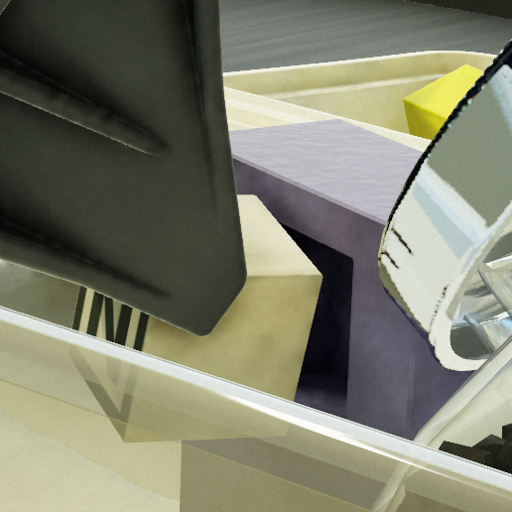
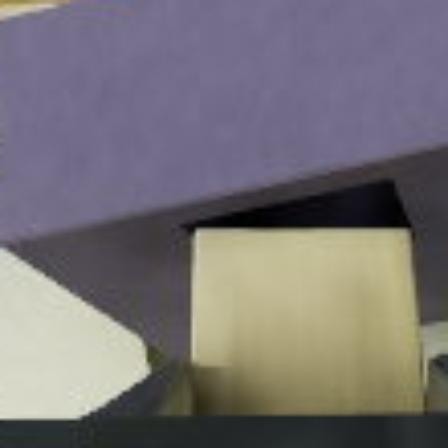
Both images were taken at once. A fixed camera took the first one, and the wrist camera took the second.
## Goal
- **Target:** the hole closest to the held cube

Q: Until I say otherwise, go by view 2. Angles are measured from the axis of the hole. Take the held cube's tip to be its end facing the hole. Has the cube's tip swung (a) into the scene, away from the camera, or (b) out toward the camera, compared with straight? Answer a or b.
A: a
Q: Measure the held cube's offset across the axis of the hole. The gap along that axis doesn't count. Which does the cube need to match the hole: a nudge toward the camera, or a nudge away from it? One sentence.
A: It needs a nudge away from the camera.
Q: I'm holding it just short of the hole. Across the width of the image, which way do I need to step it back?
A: To the right.
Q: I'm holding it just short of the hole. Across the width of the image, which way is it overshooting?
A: To the left.
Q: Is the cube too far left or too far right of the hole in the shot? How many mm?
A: Left, 1.5 mm
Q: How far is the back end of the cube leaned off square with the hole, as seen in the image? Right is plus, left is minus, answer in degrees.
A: -8°
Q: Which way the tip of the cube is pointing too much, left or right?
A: It points too much to the right.
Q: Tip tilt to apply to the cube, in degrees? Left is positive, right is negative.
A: +8°
